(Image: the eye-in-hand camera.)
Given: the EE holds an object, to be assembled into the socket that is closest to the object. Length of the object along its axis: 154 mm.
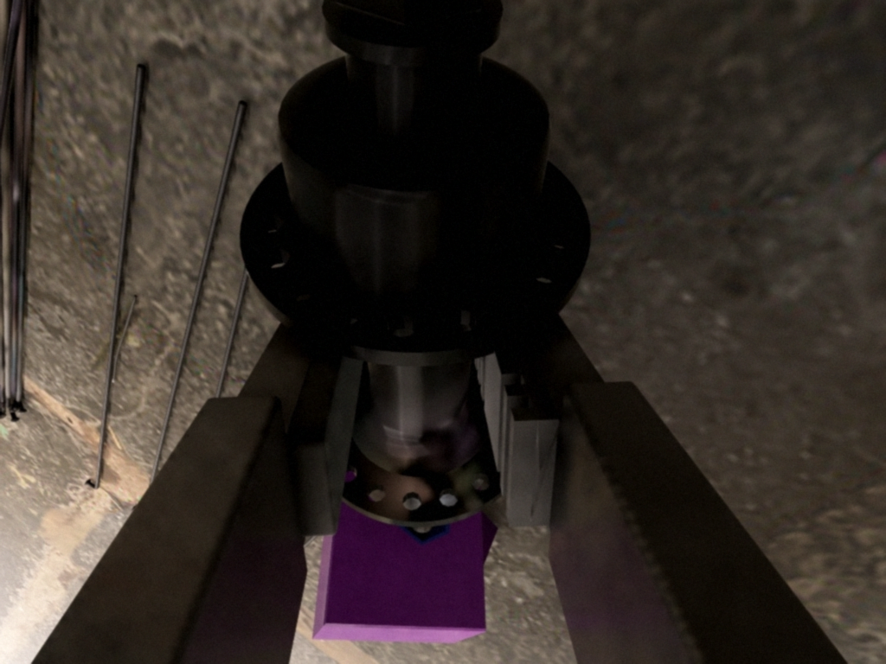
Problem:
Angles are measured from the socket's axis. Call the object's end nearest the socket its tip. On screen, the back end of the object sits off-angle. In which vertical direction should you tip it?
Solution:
Down
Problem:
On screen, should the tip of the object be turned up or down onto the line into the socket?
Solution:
up
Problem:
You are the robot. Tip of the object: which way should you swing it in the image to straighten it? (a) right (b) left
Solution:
b
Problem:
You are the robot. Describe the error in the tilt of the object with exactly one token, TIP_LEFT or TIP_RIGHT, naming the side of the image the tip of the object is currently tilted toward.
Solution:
TIP_RIGHT
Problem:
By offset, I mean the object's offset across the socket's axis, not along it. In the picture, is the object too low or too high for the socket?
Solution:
It's too low in the picture.
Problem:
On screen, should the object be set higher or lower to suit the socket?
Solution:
higher
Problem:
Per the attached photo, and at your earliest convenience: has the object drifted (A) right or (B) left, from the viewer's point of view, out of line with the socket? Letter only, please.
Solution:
B
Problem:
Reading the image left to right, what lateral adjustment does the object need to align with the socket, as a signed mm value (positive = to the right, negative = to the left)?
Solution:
+3 mm
